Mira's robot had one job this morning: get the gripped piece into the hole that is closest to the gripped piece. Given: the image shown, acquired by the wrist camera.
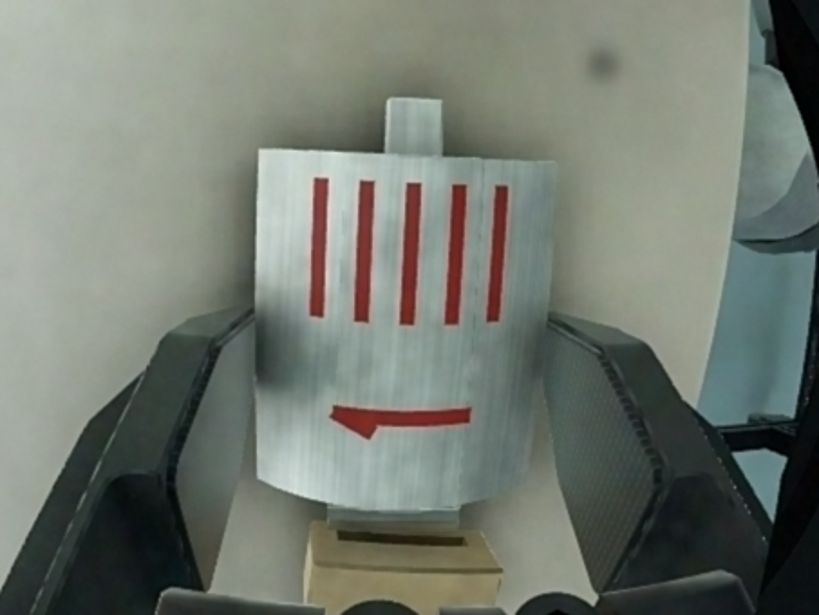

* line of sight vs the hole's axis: 61°
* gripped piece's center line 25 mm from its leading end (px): [399, 410]
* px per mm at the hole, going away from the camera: 2.4
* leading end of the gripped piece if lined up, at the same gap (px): [404, 530]
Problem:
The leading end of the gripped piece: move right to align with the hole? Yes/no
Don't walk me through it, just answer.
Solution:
yes
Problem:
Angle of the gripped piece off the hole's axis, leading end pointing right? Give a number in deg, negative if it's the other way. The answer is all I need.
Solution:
5
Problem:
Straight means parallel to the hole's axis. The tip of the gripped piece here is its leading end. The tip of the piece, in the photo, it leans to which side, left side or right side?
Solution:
right
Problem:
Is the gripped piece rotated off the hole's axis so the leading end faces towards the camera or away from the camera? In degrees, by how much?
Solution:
8° away
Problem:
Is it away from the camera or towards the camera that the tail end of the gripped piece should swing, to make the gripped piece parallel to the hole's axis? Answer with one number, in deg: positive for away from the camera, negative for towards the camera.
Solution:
8
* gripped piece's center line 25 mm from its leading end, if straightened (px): [413, 405]
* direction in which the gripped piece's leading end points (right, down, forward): [-0.04, 1.00, 0.03]
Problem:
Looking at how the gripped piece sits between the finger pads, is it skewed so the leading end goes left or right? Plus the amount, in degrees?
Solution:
0°
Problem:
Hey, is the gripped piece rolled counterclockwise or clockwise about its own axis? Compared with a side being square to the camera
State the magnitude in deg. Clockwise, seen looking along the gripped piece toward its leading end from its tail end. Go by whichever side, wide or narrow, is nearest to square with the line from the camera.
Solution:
5° counterclockwise
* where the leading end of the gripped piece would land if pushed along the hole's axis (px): [390, 536]
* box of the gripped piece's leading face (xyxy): [326, 520, 457, 531]
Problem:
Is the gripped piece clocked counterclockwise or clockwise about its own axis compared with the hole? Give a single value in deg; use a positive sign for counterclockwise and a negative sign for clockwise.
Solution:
-4
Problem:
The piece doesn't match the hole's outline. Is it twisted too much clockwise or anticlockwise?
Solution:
clockwise
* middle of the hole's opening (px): [403, 539]
